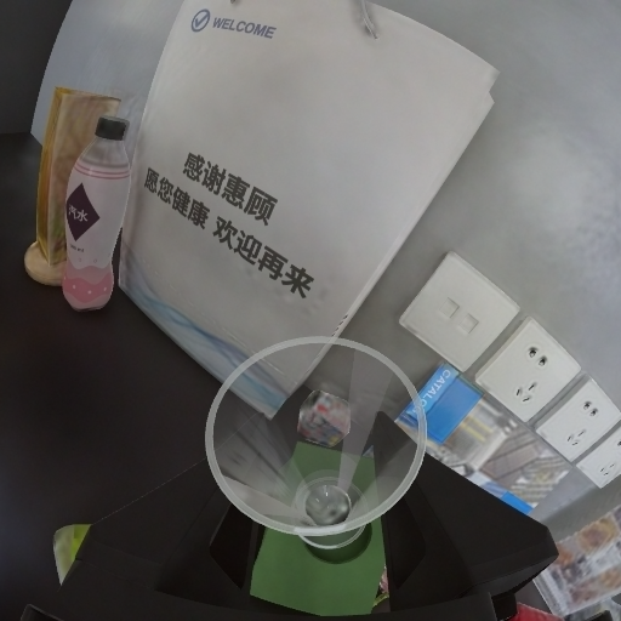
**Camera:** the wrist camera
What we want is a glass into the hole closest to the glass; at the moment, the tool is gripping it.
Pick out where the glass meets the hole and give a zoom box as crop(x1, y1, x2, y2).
crop(220, 380, 460, 620)
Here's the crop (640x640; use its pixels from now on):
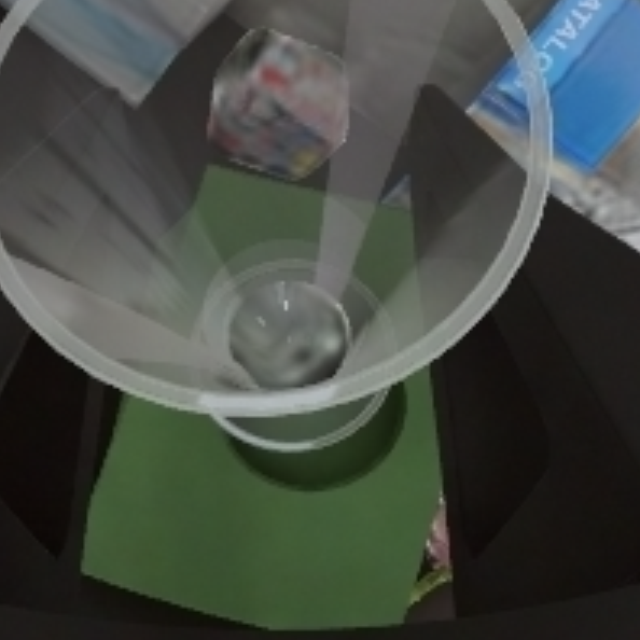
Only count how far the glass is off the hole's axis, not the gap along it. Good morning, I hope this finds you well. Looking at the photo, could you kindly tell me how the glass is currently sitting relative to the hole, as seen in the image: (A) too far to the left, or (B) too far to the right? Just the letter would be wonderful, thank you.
A
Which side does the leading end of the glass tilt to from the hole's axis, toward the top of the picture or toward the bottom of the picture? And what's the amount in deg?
4 degrees down
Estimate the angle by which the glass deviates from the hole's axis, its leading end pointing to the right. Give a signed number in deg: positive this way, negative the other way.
1
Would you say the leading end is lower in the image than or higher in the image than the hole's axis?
higher
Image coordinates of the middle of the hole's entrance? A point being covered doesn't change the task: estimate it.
(311, 405)
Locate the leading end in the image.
(292, 354)
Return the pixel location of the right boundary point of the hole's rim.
(406, 399)
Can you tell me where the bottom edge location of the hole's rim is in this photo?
(313, 491)
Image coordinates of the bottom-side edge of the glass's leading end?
(293, 451)
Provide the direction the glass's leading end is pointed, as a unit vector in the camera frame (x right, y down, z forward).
[0.08, 0.72, 0.69]
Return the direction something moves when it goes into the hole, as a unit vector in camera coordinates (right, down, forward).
[0.06, 0.67, 0.74]
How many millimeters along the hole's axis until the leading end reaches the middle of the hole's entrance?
Hard to tell when looking along the axis: probably 23 to 48 mm. A look from the side would settle it.
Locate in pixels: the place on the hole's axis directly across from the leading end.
(314, 404)
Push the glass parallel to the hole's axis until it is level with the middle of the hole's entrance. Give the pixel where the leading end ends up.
(292, 362)
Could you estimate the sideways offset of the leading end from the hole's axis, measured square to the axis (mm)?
13.4
